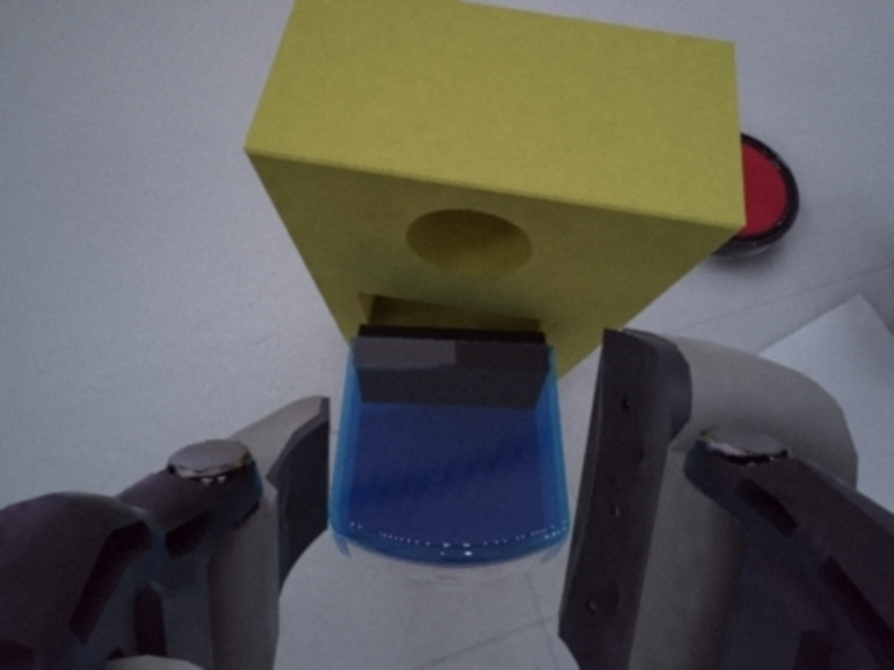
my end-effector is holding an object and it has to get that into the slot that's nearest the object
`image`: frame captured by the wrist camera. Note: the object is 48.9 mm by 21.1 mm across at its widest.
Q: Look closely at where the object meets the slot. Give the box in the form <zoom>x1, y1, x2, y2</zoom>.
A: <zoom>260, 80, 760, 580</zoom>
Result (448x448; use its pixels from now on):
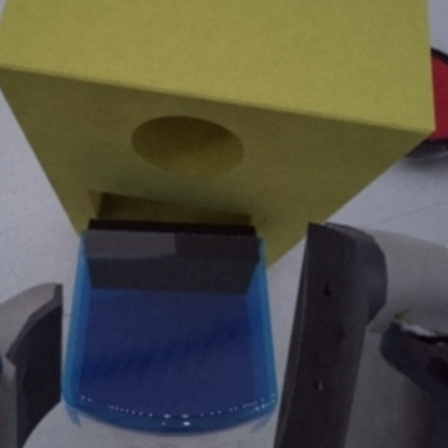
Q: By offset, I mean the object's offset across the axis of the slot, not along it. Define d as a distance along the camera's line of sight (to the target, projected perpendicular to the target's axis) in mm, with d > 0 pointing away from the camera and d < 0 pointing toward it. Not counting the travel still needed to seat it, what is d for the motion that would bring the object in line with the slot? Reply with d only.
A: 3.2
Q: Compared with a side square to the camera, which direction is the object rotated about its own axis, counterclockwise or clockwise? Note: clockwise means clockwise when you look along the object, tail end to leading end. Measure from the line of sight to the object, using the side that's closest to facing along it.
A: clockwise
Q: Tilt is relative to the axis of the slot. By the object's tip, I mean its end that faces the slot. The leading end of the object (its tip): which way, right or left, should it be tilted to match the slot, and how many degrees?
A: Right, 6°
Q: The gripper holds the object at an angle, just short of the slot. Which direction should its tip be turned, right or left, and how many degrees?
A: Right, 6 degrees
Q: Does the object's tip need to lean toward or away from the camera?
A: It needs to lean toward the camera.
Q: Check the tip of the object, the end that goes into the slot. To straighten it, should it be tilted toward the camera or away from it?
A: Toward the camera
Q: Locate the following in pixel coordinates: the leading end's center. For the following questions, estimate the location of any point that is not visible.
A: (171, 240)
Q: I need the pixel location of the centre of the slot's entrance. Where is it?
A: (174, 218)
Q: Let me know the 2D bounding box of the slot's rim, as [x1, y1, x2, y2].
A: [86, 189, 268, 242]
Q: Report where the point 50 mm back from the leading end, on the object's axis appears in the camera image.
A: (168, 415)
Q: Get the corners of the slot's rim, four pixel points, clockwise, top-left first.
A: (86, 189), (268, 217), (248, 242), (96, 218)
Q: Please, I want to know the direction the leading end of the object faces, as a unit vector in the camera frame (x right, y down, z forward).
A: [0.02, -0.74, 0.67]
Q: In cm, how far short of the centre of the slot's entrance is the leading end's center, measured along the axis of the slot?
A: 0.83 cm
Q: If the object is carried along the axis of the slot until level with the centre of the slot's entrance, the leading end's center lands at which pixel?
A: (175, 214)
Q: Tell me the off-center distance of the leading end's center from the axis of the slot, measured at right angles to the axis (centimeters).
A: 0.32 cm
